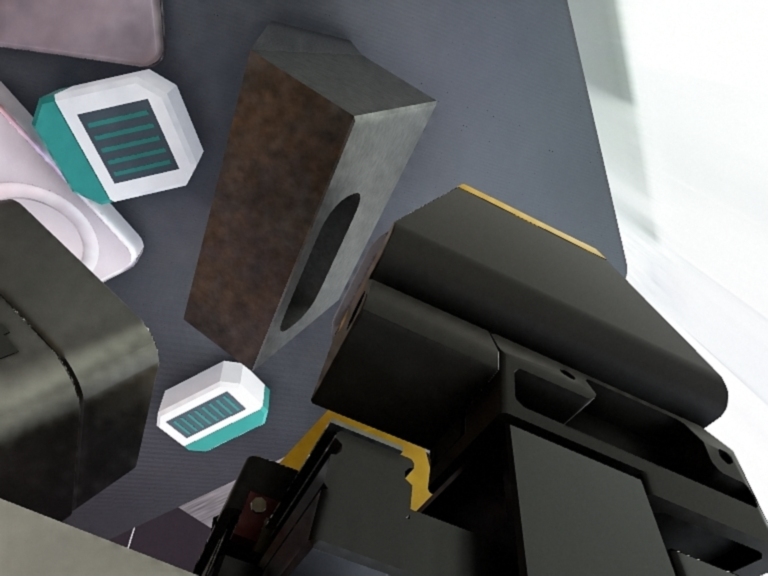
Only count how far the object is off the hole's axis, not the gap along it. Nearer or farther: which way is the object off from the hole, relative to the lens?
Farther
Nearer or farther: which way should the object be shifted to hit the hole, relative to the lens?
Nearer
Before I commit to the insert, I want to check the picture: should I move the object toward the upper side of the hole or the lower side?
Move it toward the lower side in the picture.
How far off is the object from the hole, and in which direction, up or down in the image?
3.4 mm up
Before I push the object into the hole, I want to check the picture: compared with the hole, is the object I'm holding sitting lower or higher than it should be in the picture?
higher
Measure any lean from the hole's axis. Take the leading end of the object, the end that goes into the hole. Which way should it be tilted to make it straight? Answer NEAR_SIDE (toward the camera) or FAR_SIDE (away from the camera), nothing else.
NEAR_SIDE
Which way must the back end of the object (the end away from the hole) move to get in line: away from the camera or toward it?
Away from the camera
